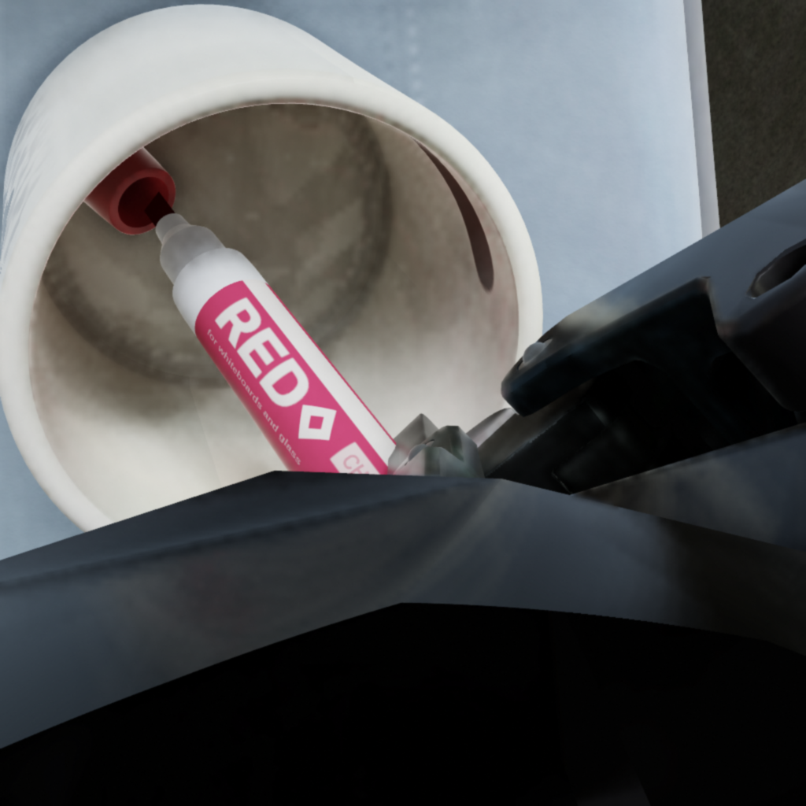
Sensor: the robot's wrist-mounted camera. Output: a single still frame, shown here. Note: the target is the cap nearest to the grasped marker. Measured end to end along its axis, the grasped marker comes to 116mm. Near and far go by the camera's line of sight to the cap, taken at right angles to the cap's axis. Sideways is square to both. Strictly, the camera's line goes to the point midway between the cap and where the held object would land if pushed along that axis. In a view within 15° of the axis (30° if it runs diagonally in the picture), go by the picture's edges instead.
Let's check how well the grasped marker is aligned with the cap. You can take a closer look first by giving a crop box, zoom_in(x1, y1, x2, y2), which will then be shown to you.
zoom_in(20, 100, 290, 370)
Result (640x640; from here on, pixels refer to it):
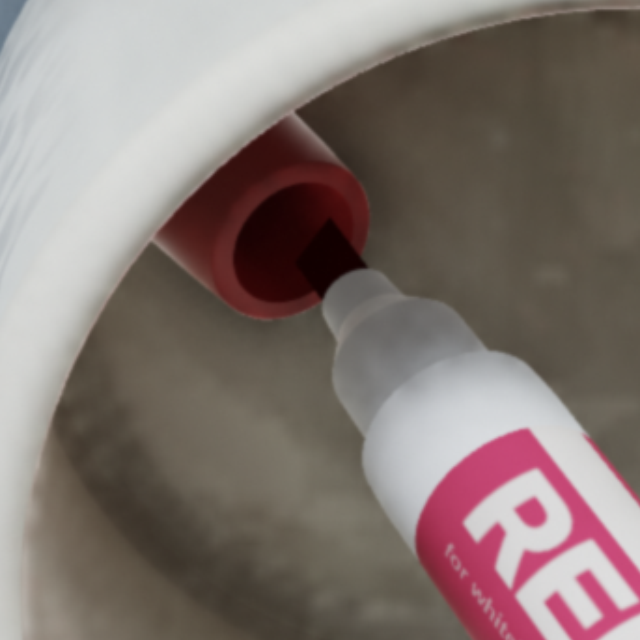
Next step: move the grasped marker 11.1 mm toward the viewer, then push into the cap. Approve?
No. That move goes the wrong way. Swing the grasped marker's rear end 8° toward the top of the picture, pivoting on its leading end. Move the grasped marker 11.1 mm away from the viewer. Then guide it straight in.
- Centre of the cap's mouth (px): [294, 243]
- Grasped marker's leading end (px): [322, 241]
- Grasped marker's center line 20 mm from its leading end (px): [432, 389]
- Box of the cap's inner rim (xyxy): [233, 182, 353, 302]
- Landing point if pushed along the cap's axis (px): [237, 162]
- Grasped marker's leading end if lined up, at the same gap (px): [376, 320]
